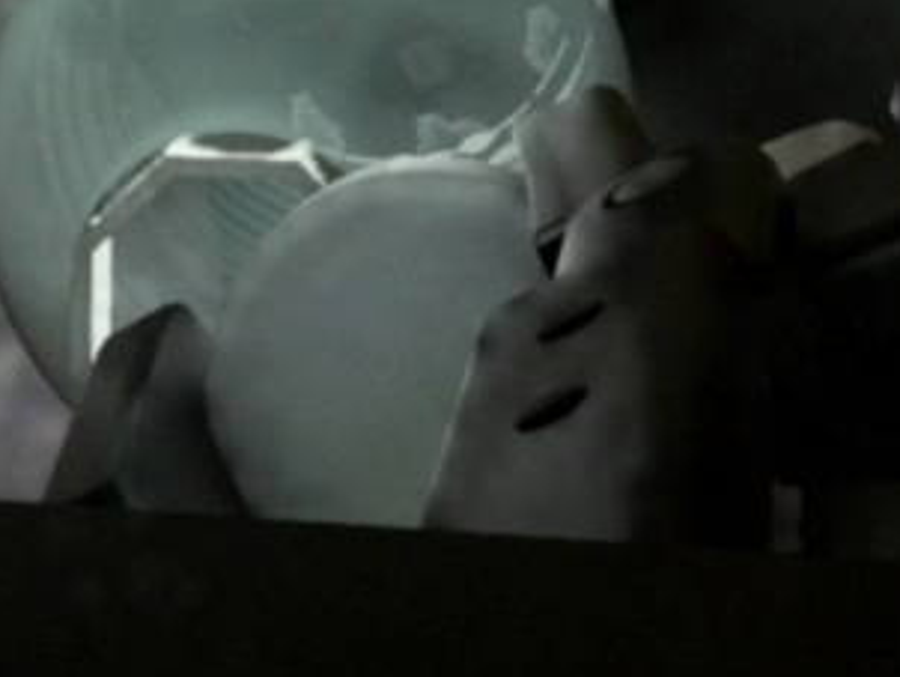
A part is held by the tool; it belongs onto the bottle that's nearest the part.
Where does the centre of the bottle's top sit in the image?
(231, 316)
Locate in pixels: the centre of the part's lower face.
(440, 369)
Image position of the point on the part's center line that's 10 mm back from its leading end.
(427, 395)
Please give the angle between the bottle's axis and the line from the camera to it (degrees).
15.7 degrees
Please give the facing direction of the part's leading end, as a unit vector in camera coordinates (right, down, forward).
[0.20, 0.05, 0.98]
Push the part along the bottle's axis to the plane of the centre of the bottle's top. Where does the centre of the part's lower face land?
(441, 354)
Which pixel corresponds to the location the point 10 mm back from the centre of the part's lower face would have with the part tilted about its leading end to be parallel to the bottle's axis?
(435, 411)
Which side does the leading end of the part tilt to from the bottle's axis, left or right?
Right
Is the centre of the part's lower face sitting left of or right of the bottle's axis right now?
Right
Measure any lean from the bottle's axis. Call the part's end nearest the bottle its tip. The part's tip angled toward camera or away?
away
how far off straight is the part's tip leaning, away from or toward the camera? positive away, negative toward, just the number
+4.8°
